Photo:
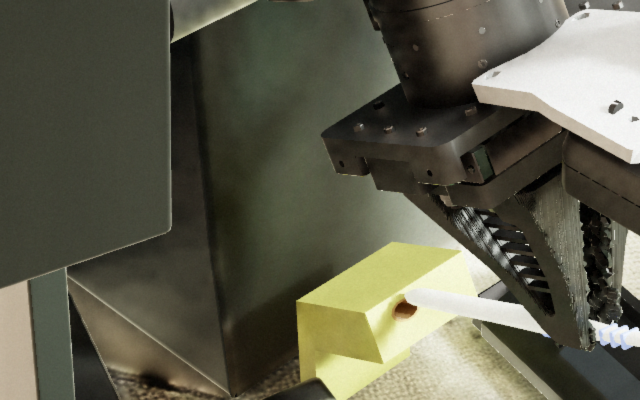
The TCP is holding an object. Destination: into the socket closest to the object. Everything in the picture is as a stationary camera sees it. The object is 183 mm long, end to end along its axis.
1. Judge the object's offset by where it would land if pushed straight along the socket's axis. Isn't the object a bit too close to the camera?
Yes

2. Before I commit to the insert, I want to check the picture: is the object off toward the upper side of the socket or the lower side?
It's off toward the upper side in the picture.
